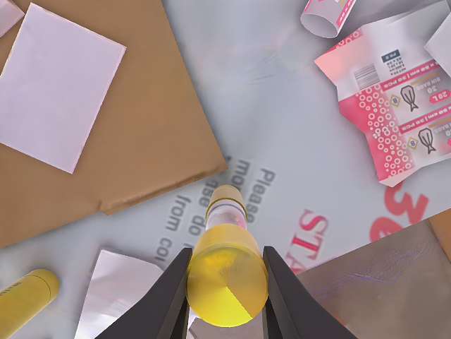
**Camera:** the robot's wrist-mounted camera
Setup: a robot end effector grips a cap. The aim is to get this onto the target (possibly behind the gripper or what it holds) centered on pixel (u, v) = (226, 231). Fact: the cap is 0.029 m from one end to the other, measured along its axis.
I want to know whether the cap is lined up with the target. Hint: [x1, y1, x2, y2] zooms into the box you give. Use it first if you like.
[160, 180, 290, 310]
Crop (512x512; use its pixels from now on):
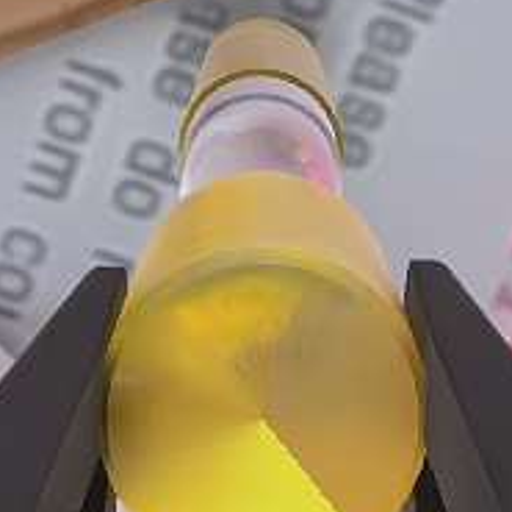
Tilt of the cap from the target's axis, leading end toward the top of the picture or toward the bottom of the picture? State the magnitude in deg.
Down, 1 degree
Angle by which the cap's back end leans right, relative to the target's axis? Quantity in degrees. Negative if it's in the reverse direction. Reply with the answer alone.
0
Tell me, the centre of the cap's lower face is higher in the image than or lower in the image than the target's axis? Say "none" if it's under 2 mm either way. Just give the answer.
none
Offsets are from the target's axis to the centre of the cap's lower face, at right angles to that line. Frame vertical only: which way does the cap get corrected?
Toward the top
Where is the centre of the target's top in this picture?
(259, 201)
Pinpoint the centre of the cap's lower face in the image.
(261, 299)
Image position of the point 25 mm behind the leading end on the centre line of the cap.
(262, 398)
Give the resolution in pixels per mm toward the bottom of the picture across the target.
7.9
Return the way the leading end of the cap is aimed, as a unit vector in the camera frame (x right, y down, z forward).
[0.00, -0.03, 1.00]
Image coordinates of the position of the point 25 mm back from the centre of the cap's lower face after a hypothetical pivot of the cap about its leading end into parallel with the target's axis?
(260, 405)
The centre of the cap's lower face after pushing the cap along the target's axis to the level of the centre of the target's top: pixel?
(262, 213)
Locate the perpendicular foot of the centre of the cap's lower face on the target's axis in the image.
(258, 284)
